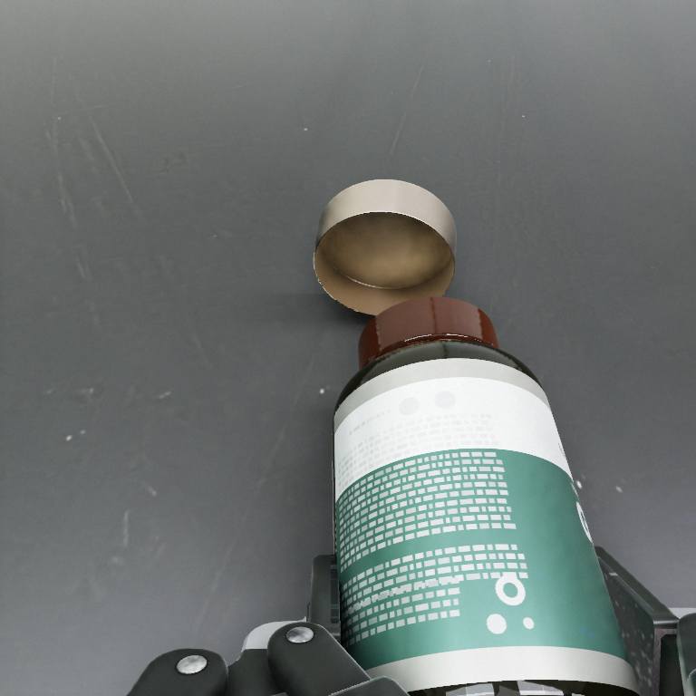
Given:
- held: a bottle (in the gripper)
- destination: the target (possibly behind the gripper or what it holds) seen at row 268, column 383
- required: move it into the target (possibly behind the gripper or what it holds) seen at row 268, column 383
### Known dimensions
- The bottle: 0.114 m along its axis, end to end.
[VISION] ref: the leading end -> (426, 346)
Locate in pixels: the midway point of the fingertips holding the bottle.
(453, 575)

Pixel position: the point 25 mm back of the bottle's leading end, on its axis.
(435, 407)

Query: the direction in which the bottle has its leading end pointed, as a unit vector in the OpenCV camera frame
[-0.03, -0.75, 0.66]

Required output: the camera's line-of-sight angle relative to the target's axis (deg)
43

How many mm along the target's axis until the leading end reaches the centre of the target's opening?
36 mm

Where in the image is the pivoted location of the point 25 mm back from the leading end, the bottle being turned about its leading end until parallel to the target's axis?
(424, 409)

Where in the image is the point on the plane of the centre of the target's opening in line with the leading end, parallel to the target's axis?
(428, 272)

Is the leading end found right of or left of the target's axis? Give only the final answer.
right

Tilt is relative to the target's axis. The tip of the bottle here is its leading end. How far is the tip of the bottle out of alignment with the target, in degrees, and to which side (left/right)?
8 degrees, left

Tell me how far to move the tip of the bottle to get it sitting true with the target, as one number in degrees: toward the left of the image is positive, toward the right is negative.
-8°

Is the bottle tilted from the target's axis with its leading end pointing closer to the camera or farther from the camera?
farther

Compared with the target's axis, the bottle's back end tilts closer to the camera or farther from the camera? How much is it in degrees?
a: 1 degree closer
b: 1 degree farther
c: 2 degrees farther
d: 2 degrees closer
d
